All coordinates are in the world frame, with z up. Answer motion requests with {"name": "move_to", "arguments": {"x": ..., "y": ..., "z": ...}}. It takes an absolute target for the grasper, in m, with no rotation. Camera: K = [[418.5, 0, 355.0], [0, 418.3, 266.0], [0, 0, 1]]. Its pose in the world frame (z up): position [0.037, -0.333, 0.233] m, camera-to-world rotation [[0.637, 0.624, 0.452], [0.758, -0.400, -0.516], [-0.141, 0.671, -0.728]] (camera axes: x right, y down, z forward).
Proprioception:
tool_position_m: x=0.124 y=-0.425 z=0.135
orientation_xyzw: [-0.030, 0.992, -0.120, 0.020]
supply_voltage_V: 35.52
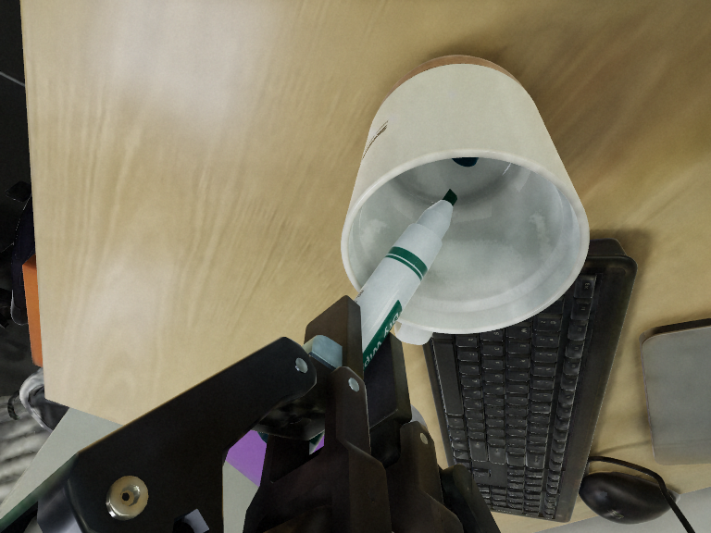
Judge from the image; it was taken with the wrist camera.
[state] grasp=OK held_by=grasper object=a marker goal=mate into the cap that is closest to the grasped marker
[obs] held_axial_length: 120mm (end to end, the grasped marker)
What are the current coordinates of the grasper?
x=0.124 y=-0.425 z=0.135
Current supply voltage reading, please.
35.52 V
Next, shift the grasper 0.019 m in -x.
{"name": "move_to", "arguments": {"x": 0.105, "y": -0.425, "z": 0.135}}
